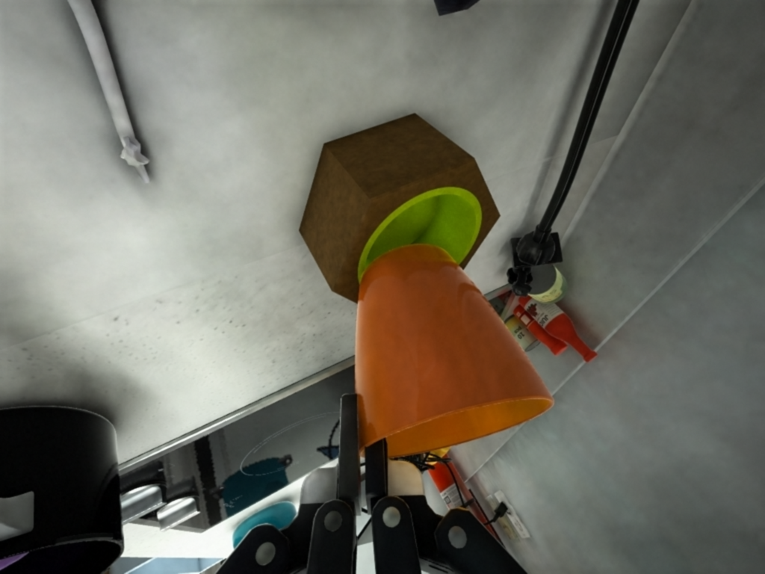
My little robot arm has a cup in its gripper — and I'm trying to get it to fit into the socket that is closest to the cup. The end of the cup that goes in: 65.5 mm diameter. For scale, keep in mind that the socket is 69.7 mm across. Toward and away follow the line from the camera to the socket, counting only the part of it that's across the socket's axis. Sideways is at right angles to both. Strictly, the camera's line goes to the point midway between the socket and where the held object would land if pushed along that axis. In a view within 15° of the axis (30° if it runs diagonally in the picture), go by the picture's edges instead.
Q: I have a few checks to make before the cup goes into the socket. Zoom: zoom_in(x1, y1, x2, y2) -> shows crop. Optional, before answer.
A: zoom_in(200, 134, 640, 574)
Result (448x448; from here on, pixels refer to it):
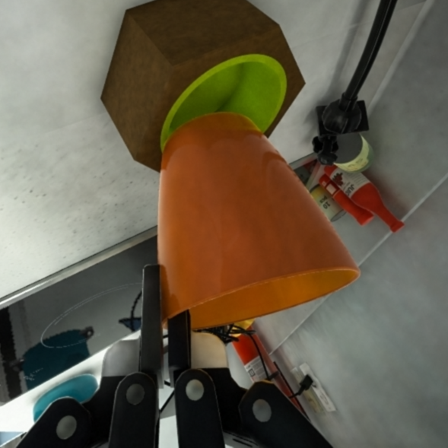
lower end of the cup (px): (209, 142)
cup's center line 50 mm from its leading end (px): (238, 233)
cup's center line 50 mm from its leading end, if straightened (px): (267, 219)
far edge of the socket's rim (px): (245, 146)
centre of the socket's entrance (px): (226, 119)
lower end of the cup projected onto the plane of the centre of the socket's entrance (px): (202, 133)
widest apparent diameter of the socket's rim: 134 px
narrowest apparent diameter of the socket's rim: 77 px
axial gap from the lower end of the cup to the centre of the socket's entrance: 7 mm
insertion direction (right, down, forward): [-0.46, -0.68, 0.56]
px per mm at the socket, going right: 1.9

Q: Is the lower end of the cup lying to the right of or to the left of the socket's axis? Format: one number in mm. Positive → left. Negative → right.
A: 14

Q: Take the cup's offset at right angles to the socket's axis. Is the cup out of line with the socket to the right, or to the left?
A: left
